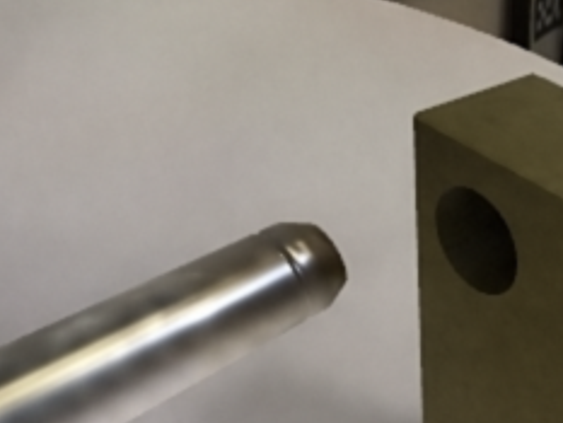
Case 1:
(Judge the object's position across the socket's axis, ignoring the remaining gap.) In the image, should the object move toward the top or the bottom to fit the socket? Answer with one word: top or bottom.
bottom
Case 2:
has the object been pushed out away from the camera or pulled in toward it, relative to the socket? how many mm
pushed out away from the camera, 1.4 mm
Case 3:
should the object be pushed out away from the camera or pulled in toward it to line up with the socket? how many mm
pulled in toward the camera, 1.4 mm
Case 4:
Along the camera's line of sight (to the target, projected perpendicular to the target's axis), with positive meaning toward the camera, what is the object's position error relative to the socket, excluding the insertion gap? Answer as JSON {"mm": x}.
{"mm": -1.4}
